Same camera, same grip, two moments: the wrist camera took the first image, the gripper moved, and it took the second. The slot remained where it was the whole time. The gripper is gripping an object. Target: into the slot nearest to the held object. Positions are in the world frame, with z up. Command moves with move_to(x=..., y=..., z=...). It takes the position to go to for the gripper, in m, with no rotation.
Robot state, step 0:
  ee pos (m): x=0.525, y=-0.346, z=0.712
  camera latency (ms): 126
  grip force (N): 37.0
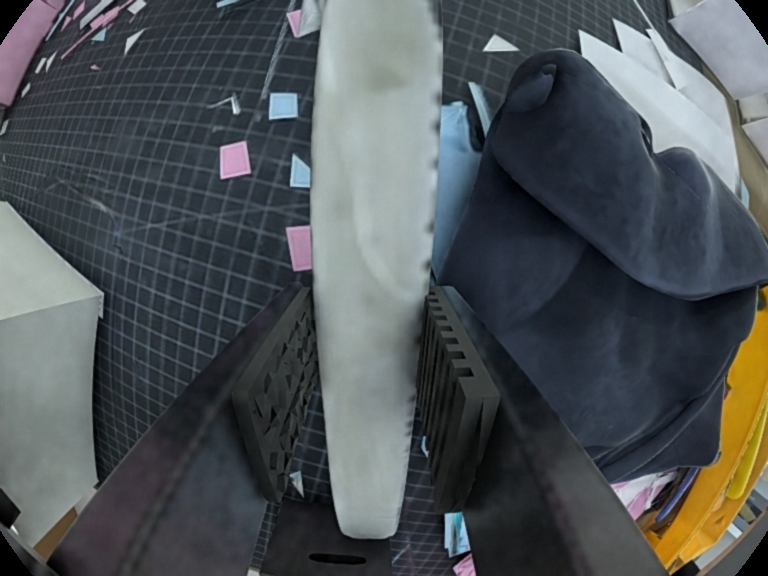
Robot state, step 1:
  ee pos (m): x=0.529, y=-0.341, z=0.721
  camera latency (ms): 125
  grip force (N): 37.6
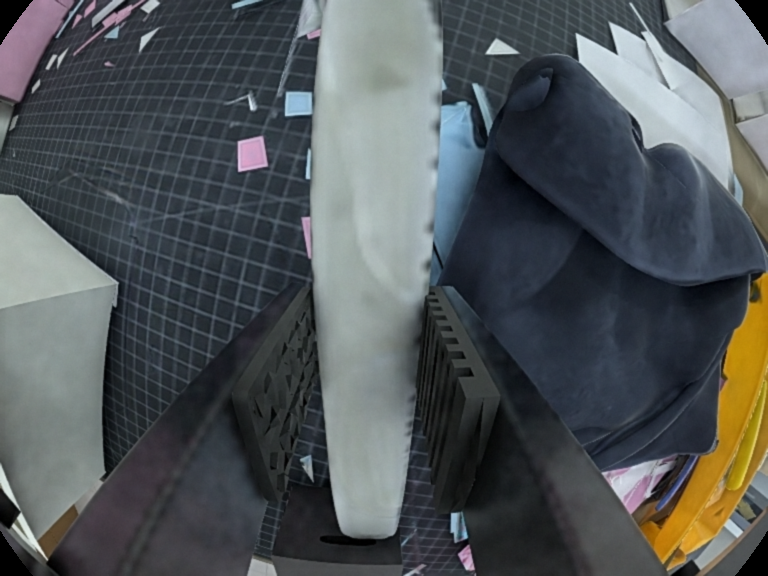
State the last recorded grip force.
37.6 N
